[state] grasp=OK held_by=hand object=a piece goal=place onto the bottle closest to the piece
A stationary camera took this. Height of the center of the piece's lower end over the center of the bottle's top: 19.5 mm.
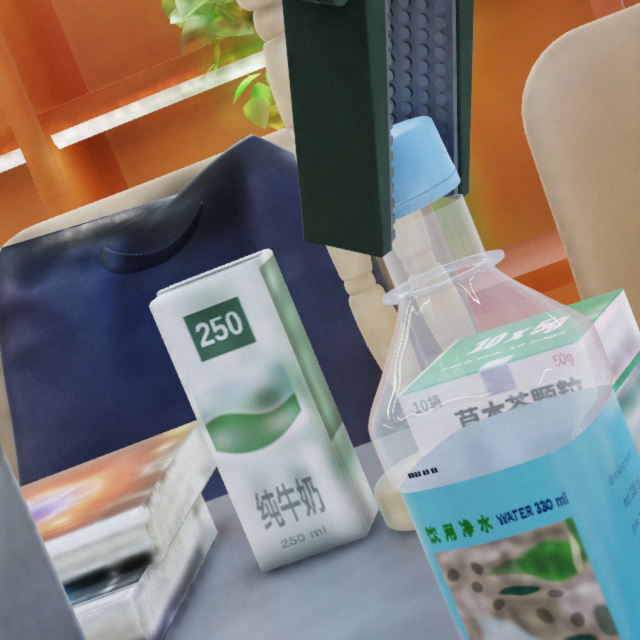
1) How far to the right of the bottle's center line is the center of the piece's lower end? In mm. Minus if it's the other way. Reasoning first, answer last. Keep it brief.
Bottom at (405, 206), bottle at (441, 274)
Gap along the axis ≈ 19.5 mm
Pushed straight on, it lands at (433, 275)
Its miss has a component of 8.6 px to the left
Scale that way ≈ 3.89 px/mm
Offset = 8.6 / 3.89 = 2.2 mm
Answer: -2.2
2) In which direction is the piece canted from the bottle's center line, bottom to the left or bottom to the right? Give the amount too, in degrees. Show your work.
Bottom at (405, 206)
10 mm back along its center line: (389, 171)
If it were straight, that would be at (390, 170)
The difference has a component of 1.7 px to the left
At about 3.91 px/mm, that's 1.7 / 3.91 = 0.4 mm
Its tail end leans asin(0.4 / 10) = 2° that way, so its bottom points to the right
Answer: Right, 2 deg
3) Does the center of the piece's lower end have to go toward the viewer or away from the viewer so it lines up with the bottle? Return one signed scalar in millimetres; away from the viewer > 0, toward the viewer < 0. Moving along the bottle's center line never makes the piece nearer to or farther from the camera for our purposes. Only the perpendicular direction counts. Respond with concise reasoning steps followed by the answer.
Bottom at (405, 206), bottle at (441, 274)
Gap along the axis ≈ 19.5 mm
Pushed straight on, it lands at (433, 275)
Its miss has a component of 1.6 px away from the viewer
Scale that way ≈ 0.55 px/mm
Offset = 1.6 / 0.55 = 2.9 mm
Answer: -2.9
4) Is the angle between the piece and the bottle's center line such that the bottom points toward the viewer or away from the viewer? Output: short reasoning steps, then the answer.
If it were straight, the piece would be seen about 84° from end-on
It's seen about 81° from end-on
Its tail end leans 84 - 81 = 3° toward the viewer, so its bottom points away from the viewer
Answer: Away
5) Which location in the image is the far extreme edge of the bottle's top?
(438, 265)
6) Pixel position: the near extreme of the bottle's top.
(445, 283)
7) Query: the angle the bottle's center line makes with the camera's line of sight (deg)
82 deg
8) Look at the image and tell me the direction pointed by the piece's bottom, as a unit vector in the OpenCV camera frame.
[0.42, 0.89, 0.18]
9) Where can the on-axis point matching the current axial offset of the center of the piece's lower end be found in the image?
(413, 204)
